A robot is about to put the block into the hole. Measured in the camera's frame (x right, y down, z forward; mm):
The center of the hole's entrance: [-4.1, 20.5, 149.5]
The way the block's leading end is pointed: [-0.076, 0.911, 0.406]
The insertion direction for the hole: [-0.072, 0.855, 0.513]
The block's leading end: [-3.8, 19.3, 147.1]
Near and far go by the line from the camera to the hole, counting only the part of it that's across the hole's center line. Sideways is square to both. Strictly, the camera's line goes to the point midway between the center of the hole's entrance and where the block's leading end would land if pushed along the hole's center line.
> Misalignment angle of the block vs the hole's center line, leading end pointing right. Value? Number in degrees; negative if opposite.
0
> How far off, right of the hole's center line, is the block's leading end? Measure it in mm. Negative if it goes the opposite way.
0.2
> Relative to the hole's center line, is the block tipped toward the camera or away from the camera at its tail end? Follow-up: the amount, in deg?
away, 7°
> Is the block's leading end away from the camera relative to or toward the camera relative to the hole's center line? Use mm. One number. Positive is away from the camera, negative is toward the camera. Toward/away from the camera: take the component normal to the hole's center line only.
-1.5
